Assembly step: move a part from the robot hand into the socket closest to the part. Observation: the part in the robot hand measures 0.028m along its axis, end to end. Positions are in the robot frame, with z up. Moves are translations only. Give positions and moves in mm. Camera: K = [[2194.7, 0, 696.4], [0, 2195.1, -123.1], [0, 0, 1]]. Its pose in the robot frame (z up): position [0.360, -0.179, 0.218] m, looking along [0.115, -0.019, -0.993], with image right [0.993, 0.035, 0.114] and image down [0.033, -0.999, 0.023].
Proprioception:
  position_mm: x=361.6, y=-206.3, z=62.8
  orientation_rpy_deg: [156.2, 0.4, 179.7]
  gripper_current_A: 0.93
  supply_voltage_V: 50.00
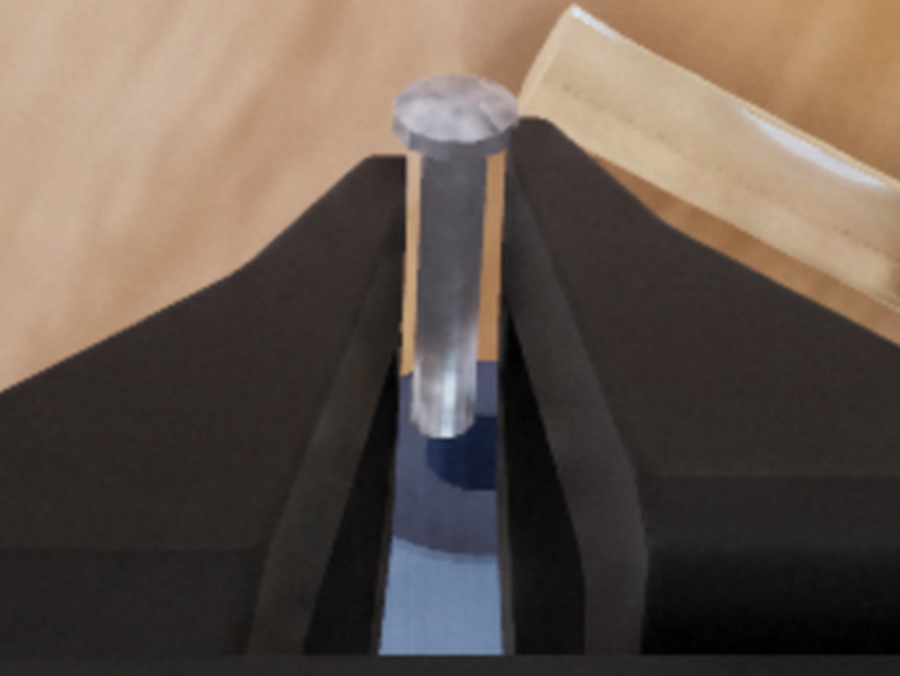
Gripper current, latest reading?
0.93 A

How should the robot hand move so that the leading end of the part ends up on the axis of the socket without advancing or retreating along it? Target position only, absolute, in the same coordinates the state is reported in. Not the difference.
x=364.8, y=-204.5, z=58.5

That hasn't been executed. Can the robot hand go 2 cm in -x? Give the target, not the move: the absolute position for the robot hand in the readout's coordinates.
x=341.6, y=-206.3, z=62.8
